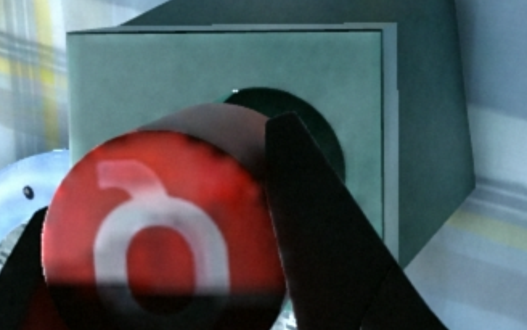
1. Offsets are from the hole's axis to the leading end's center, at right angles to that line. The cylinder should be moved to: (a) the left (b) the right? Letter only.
a

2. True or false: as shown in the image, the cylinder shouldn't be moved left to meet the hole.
False

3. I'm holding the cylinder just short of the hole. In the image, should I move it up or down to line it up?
down

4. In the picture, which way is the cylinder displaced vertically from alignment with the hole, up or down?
Up
